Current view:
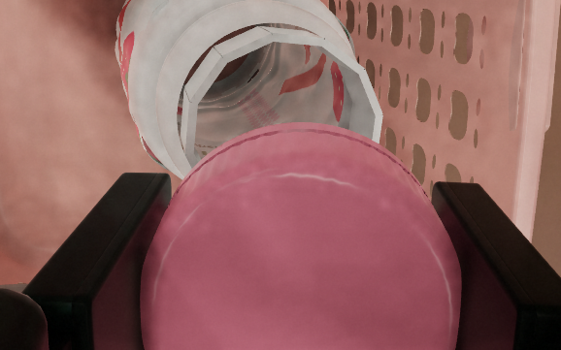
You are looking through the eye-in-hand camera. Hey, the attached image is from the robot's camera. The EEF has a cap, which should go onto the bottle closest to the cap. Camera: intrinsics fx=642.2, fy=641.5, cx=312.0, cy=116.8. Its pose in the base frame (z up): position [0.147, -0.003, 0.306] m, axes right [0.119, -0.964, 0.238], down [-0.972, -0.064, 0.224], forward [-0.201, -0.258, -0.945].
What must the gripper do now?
Tilt the cap's rear end 11.6 degrees to the right, pivoting on its leading end. Move the cap 2.6 mm to the right and 12.7 mm toward the top of the picture. Then push it straight on.
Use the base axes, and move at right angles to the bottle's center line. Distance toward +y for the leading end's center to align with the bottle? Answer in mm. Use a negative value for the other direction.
-1.0
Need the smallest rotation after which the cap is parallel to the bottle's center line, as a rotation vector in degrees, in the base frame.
[11, 2, 0]
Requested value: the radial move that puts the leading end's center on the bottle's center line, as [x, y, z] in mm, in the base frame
[13.0, -1.0, 0.0]
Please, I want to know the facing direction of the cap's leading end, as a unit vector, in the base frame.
[0.03, -0.20, -0.98]
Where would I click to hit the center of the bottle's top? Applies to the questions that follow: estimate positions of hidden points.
(287, 134)
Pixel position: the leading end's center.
(300, 258)
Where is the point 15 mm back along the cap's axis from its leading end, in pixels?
(302, 315)
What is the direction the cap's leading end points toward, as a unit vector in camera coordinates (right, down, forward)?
[-0.04, -0.24, 0.97]
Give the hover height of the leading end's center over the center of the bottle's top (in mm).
20.7 mm
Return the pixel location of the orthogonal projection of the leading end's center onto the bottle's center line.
(318, 171)
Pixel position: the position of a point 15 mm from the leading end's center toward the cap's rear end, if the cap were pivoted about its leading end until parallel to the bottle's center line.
(327, 312)
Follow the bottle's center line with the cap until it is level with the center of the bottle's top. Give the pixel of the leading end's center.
(273, 206)
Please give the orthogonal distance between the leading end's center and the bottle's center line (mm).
13.0 mm
